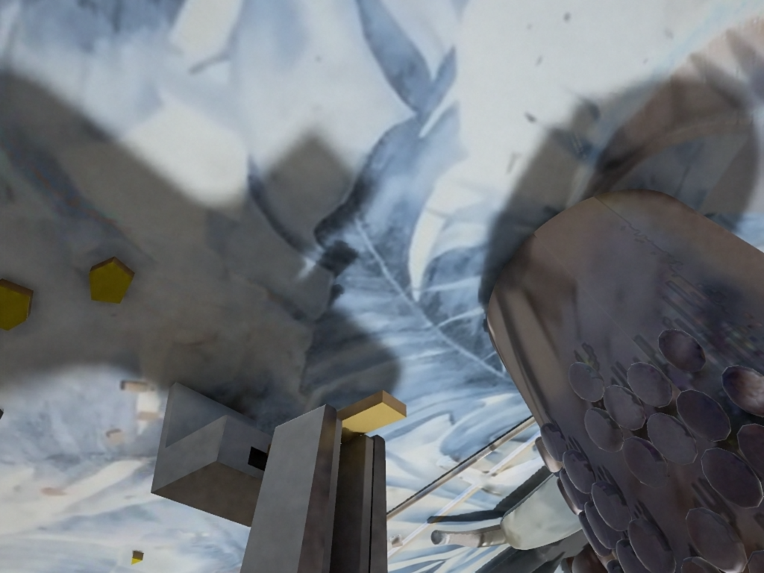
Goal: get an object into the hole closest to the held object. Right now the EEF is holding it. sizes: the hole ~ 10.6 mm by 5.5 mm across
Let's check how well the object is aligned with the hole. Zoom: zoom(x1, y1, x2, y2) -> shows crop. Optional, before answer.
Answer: zoom(220, 410, 320, 510)
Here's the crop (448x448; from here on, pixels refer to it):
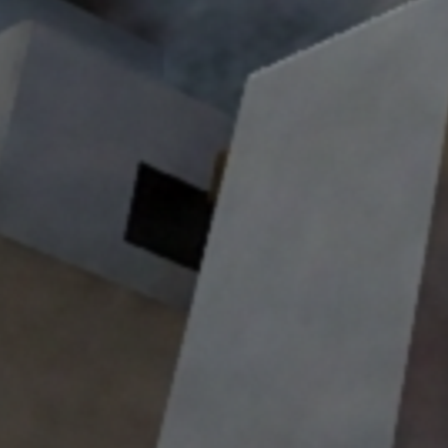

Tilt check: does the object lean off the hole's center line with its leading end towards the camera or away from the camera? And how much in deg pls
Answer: Away, 1°

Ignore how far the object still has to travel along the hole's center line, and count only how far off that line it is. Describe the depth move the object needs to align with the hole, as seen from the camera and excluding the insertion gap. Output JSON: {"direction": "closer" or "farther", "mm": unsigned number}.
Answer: {"direction": "closer", "mm": 3.1}

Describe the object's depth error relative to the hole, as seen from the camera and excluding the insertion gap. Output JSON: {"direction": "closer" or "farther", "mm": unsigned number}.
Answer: {"direction": "farther", "mm": 3.1}
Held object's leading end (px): (253, 200)
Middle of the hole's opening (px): (194, 228)
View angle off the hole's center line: 42°
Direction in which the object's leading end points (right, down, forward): [-0.76, 0.44, 0.48]

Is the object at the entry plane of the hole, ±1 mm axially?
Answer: No
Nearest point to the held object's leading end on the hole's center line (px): (221, 216)
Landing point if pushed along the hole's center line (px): (227, 212)
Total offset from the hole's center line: 3.1 mm
